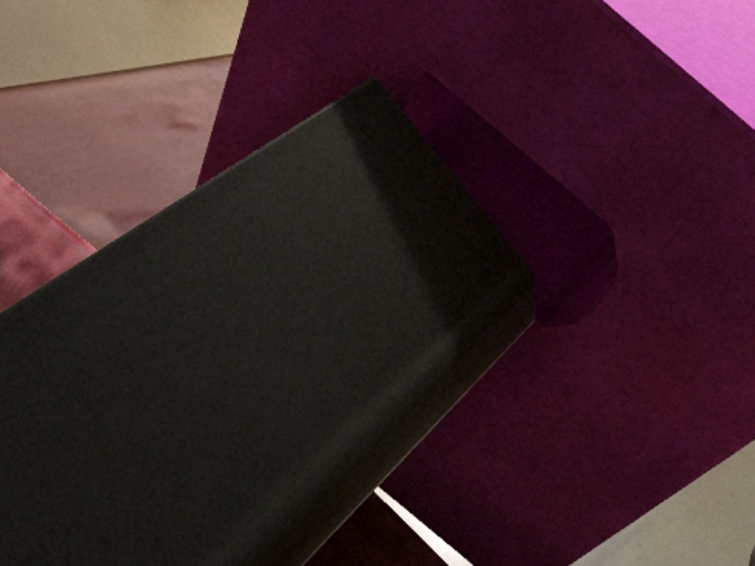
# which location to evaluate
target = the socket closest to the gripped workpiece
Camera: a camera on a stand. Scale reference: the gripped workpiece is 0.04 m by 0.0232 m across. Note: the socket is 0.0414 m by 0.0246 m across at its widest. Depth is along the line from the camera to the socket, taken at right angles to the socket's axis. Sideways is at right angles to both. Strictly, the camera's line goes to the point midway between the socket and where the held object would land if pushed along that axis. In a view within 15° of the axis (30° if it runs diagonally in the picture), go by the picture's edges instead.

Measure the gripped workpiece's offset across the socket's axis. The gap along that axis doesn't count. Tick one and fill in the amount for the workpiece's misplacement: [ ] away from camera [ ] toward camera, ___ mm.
Away from camera, 1.9 mm

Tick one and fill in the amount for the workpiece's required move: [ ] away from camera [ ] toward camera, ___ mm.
Toward camera, 1.9 mm

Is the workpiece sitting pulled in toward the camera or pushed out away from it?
Pushed out away from the camera, 1.9 mm.

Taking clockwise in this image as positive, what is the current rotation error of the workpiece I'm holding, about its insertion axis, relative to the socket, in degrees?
+15.1°

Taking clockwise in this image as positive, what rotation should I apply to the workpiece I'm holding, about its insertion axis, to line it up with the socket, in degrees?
-15.1°

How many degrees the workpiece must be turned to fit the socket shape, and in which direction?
15.1° counterclockwise

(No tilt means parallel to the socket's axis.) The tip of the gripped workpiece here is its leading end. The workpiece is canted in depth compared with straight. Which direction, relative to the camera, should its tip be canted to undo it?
Away from the camera

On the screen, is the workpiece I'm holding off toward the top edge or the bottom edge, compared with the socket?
top
